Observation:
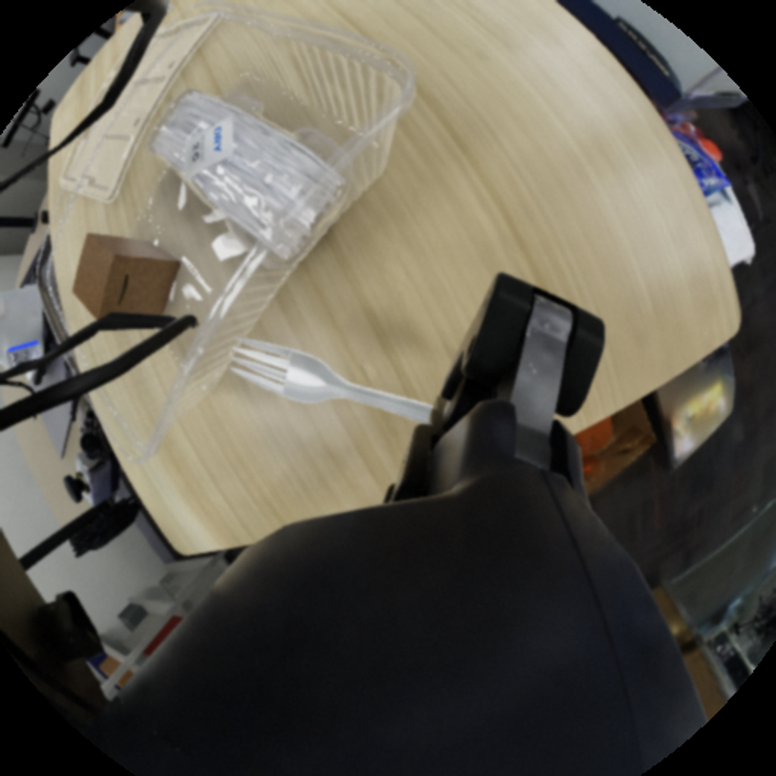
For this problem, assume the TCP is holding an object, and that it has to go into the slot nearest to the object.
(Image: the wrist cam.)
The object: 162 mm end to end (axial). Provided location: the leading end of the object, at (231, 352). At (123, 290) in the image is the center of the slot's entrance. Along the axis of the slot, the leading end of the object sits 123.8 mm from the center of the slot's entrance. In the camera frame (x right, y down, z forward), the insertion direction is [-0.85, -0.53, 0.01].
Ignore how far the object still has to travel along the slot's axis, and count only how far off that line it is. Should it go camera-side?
No.

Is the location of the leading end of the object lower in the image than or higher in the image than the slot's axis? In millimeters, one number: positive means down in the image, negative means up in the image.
-11.3

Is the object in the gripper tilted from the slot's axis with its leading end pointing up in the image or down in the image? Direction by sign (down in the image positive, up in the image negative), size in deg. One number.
14.2

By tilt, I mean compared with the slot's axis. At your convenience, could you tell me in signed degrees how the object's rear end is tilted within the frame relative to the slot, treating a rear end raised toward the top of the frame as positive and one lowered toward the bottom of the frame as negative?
+14.2°

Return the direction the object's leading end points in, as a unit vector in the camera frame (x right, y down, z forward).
[-0.95, -0.31, 0.00]

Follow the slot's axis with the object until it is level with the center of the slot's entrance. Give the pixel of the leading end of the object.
(123, 269)

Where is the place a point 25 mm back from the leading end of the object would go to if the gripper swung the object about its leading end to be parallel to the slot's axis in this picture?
(264, 376)
